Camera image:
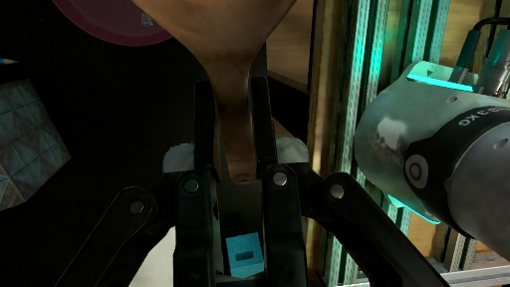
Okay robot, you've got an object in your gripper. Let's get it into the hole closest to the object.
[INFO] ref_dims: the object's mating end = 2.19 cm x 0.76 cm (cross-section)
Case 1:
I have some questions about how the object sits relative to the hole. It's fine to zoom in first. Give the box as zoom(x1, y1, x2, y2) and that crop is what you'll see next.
zoom(150, 47, 390, 287)
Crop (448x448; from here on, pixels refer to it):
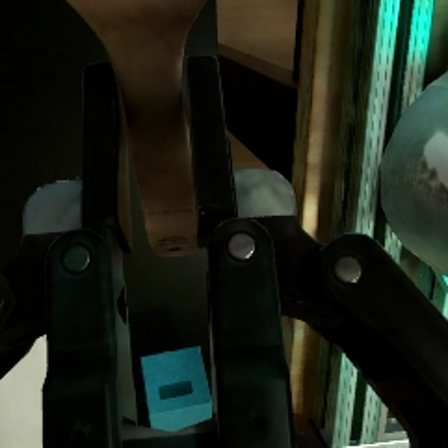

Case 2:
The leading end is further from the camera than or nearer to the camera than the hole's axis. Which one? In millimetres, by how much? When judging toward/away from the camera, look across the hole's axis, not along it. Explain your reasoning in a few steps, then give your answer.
Leading end at [175, 249], hole at [175, 390]
Gap along the axis ≈ 178.2 mm
Pushed straight in, it lands at [183, 391]
Its miss has a component of 2.1 px nearer to the camera
Scale that way ≈ 1.36 px/mm
Offset = 2.1 / 1.36 = 1.5 mm
Final answer: nearer, 1.5 mm

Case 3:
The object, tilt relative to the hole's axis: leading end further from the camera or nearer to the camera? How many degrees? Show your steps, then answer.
Leading end at [175, 249]
50 mm back along its center line: [172, 227]
If it were straight, that would be at [171, 184]
The difference has a component of 36.6 px nearer to the camera
At about 1.8 px/mm, that's 36.6 / 1.8 = 20.3 mm
Its back end leans asin(20.3 / 50) = 24° that way, so its leading end points further from the camera
Final answer: further, 24°

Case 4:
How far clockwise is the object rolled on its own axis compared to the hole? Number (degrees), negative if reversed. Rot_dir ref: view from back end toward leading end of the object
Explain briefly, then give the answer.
Across its leading end, its midline runs from [162, 250] to [188, 248]
Matched to the hole, that would run from [162, 252] to [188, 247]
So it's rolled about 7° clockwise
Final answer: +7

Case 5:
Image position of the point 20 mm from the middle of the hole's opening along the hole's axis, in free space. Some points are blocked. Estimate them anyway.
[174, 378]
